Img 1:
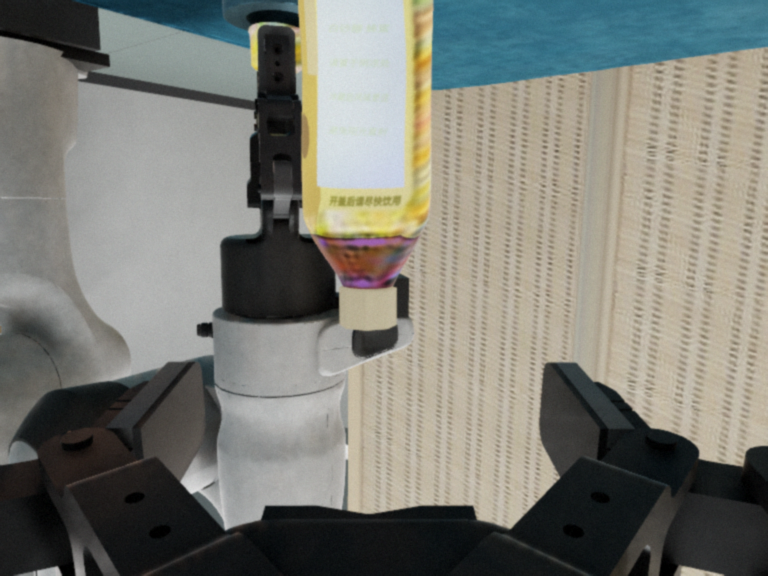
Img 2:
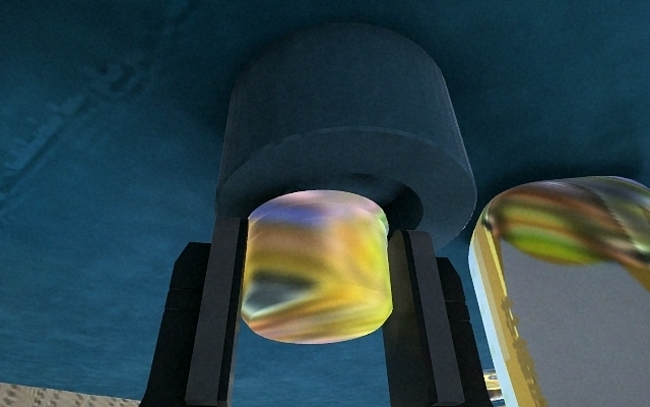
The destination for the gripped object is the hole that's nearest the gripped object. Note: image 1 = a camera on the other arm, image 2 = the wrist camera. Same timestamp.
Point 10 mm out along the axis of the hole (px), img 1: (278, 37)
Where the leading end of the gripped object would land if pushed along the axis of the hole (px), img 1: (276, 24)
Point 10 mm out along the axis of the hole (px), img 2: (347, 255)
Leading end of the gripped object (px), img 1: (276, 30)
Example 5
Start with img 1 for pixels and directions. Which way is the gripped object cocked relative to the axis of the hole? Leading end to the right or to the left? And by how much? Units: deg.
Left, 1 degree
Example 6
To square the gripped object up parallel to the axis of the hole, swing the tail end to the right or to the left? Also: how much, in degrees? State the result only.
Left, 1 degree
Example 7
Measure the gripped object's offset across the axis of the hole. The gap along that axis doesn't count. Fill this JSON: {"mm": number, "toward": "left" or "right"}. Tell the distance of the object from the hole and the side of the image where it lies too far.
{"mm": 1, "toward": "left"}
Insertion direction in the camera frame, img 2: [-0.03, -0.81, 0.58]
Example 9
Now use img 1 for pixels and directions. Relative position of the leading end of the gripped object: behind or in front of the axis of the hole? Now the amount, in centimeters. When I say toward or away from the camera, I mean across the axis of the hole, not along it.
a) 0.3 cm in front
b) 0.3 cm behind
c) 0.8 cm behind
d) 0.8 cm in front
c
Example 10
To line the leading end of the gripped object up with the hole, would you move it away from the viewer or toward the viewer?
Toward
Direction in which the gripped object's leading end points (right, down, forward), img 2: [-0.03, -0.82, 0.57]
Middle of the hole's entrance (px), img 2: (345, 221)
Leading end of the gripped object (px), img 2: (316, 229)
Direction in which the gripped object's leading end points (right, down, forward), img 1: [-0.01, -0.99, -0.14]
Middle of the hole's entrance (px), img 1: (278, 20)
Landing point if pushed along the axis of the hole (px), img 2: (316, 216)
